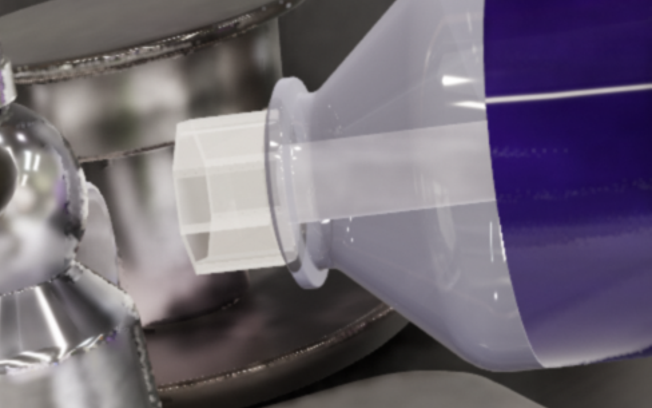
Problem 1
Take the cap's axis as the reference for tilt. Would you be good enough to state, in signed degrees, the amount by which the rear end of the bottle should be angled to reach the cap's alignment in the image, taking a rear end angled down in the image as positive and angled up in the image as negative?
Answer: +3°
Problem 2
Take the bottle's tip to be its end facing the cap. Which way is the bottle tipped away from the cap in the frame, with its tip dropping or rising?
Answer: dropping
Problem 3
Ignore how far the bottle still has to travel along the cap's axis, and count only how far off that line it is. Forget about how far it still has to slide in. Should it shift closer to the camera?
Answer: Yes
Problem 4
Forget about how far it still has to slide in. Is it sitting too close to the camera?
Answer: No
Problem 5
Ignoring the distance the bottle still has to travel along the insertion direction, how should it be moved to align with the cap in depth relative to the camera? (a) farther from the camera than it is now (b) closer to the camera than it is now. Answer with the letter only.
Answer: b
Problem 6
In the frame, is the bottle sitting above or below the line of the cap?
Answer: Above
